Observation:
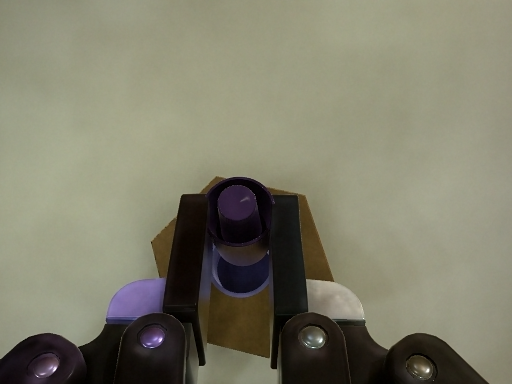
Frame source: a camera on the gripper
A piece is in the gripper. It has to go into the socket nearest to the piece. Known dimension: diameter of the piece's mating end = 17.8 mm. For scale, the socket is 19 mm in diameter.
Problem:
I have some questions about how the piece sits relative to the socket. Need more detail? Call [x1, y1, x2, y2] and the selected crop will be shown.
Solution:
[160, 180, 340, 360]
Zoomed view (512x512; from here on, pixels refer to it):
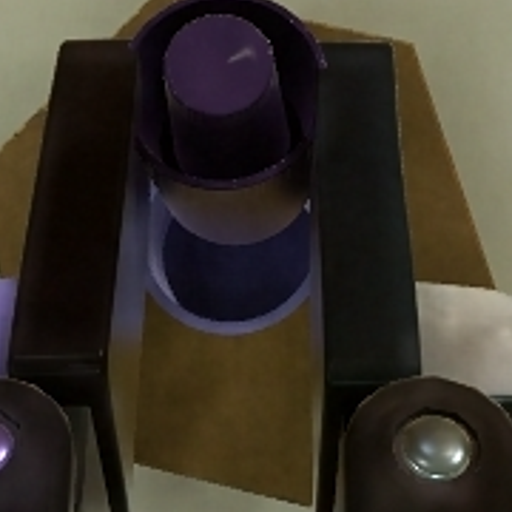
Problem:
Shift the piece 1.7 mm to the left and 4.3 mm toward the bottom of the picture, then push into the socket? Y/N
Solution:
No. Tilt the piece's back end 8° toward the bottom of the picture, pivoting on its leading end. Then make that move, and push it straight in.
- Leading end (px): (236, 170)
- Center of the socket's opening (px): (230, 234)
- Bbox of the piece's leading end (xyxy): [158, 97, 315, 247]
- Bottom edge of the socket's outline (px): (229, 322)
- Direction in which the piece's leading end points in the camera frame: [0.03, 0.40, 0.92]
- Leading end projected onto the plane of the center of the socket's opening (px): (246, 195)
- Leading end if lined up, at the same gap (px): (219, 213)
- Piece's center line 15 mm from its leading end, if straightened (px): (224, 140)
